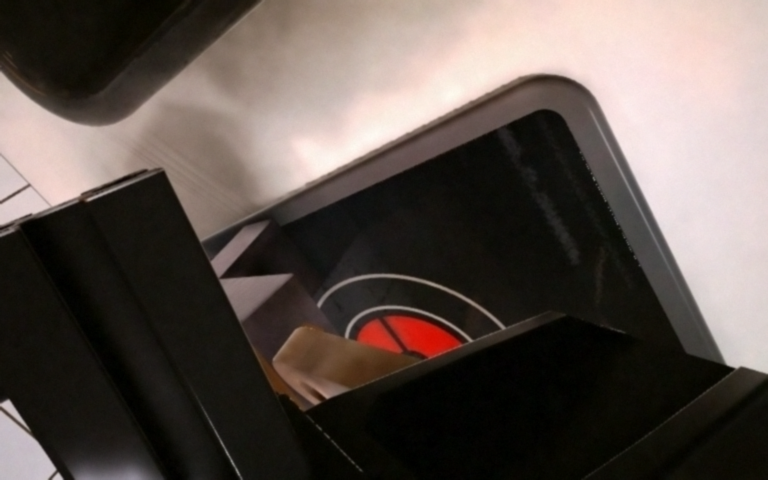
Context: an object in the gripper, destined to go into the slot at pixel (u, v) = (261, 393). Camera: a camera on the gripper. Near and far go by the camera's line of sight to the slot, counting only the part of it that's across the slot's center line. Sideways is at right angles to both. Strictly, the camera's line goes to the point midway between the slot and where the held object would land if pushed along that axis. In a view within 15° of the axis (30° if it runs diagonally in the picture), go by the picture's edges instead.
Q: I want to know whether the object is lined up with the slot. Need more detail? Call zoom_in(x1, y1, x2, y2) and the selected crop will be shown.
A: zoom_in(140, 210, 410, 480)
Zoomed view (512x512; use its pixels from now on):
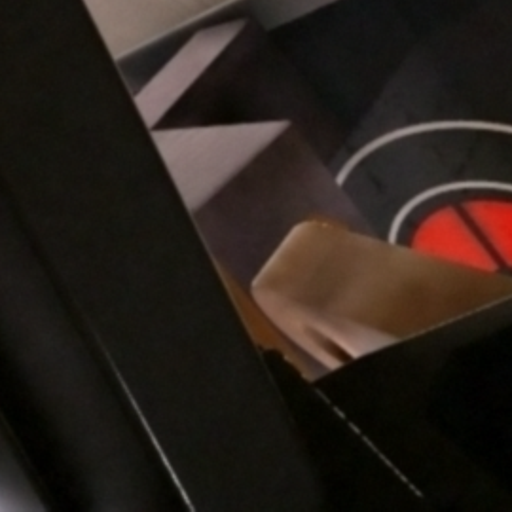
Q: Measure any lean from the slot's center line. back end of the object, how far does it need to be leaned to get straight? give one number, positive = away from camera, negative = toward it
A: -6°
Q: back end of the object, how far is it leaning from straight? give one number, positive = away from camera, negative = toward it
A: +6°
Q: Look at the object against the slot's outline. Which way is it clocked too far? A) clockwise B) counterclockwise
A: B
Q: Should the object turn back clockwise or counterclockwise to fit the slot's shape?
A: clockwise
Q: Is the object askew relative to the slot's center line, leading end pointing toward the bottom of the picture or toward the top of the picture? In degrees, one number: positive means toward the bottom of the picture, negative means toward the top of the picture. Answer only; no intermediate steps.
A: -3
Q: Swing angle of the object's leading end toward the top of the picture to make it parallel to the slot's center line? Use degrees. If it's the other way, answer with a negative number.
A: -3
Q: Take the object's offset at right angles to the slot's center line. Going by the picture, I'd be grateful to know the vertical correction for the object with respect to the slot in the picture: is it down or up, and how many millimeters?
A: Down, 7.5 mm
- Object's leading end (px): (299, 295)
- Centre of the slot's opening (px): (229, 348)
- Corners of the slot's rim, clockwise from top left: (146, 314), (204, 258), (306, 379), (254, 437)
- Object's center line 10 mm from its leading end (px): (352, 313)
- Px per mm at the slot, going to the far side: 7.8
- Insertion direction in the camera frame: [-0.58, 0.08, 0.81]
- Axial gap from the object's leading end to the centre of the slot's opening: 14.1 mm
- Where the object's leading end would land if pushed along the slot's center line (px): (245, 283)
